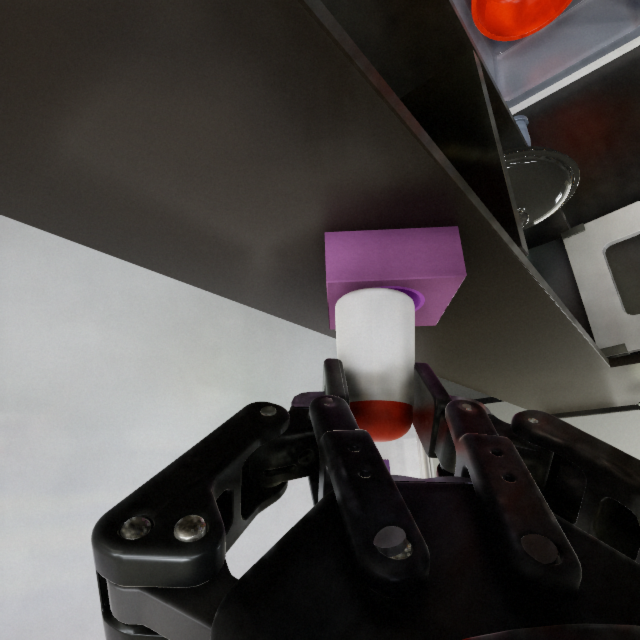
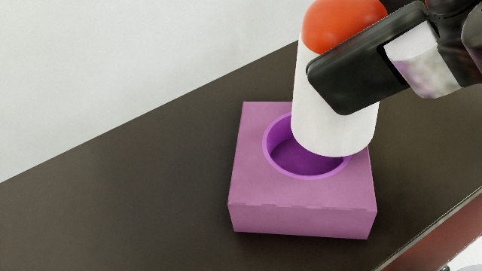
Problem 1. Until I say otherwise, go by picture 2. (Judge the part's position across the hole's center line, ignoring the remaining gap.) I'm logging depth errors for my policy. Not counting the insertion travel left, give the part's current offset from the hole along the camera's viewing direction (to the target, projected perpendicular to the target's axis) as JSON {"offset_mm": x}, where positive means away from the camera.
{"offset_mm": 5.7}

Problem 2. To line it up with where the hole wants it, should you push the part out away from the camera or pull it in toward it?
Pull in

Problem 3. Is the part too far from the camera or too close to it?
Too far from the camera, by 5.7 mm.

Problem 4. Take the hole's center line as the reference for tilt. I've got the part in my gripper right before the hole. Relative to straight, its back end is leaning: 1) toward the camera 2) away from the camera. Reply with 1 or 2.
2

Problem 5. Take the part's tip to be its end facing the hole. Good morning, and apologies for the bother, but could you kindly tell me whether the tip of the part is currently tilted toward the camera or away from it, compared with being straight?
Toward

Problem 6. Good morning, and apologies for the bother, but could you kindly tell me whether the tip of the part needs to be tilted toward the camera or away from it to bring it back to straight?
Away

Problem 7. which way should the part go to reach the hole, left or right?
left

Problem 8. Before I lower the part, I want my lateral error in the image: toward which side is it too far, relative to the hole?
The right.
